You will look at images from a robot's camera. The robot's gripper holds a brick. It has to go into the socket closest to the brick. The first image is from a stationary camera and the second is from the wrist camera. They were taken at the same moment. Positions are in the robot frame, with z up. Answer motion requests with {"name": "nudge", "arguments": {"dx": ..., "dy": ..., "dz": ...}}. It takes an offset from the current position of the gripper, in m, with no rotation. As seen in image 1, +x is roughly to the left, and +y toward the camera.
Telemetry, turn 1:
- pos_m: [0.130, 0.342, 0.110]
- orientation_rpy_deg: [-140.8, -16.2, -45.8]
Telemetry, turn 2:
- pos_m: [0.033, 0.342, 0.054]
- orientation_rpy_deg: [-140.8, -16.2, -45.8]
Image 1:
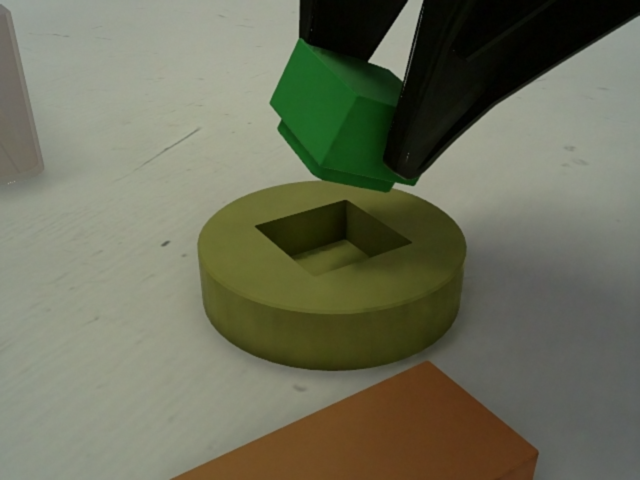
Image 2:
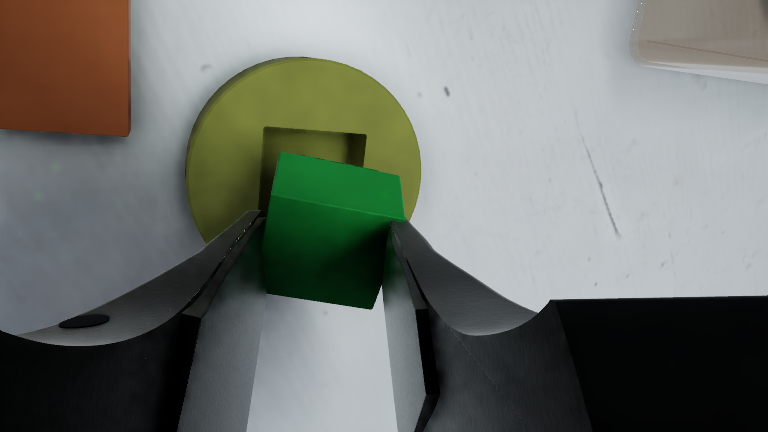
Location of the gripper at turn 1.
[0.130, 0.342, 0.110]
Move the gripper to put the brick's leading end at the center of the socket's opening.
{"name": "nudge", "arguments": {"dx": 0.000, "dy": 0.000, "dz": -0.023}}
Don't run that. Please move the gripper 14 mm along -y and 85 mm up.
{"name": "nudge", "arguments": {"dx": 0.000, "dy": -0.014, "dz": 0.085}}
